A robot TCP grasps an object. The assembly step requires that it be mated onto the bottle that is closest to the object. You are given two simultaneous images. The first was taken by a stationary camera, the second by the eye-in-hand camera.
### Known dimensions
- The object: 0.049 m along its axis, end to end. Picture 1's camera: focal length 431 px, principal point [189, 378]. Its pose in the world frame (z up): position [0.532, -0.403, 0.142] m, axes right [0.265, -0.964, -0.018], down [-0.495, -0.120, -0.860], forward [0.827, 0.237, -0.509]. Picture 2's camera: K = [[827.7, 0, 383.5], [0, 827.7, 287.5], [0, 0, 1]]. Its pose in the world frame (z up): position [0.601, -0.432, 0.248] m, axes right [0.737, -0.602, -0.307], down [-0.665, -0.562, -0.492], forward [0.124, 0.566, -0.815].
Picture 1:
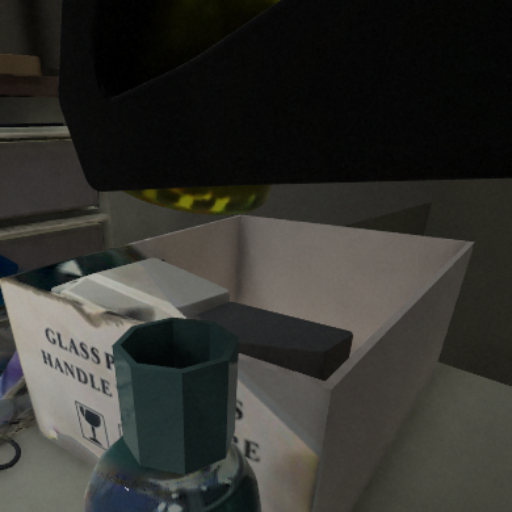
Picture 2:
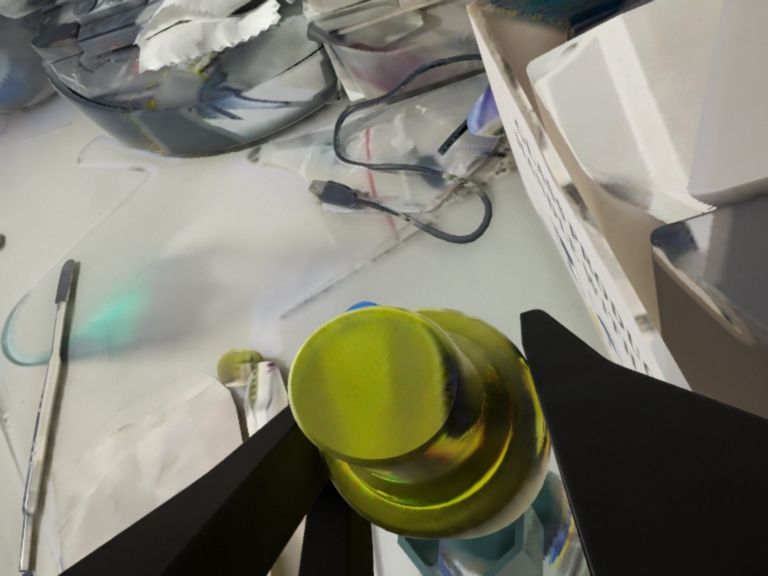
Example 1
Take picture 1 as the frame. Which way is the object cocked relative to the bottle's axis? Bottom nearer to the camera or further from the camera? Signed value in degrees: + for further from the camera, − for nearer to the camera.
10
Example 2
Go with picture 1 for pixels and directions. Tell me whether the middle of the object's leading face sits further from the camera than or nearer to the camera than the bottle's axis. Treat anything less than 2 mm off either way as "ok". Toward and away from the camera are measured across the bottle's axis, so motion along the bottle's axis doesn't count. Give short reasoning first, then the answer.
Picture 1: bottom at [183, 183], bottle at [176, 341]
Picture 2: bottom at [454, 438], bottle at [460, 519]
Let g be the gap along the axis, d the offset away from picture 1's camera, and s the offset to the right in picture 1
s ≈ 2.0 mm
In picture 1 it looks 26.7 mm out along the axis: 0.9 g + 0.43 d - 0.01 s = 26.7
In picture 2 it looks 7.2 mm across the axis (right is positive): 0.95 d + 0.31 s = 7.2
Solving: g = 26.4 mm, d = 6.9 mm
So: further
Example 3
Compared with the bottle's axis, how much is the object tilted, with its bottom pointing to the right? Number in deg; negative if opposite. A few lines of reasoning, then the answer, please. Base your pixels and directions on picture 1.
Bottom at [183, 183]
20 mm back along its center line: [207, 35]
If it were straight, that would be at [179, 34]
The difference has a component of 26.8 px to the right
At about 6.99 px/mm, that's 26.8 / 6.99 = 3.8 mm
Its upper end leans asin(3.8 / 20) = 11° that way, so its bottom points to the left
So: -11
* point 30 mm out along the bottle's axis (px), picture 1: [170, 162]
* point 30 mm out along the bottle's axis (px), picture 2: [412, 464]
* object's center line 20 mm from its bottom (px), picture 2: [429, 422]
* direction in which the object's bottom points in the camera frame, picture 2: [0.24, 0.27, 0.93]
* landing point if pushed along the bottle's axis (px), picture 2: [490, 490]
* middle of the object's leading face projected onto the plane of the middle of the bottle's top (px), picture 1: [186, 326]
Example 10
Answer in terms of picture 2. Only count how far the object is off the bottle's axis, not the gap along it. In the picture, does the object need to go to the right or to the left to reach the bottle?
It needs to go to the left.
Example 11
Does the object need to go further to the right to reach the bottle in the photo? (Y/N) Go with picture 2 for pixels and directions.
N
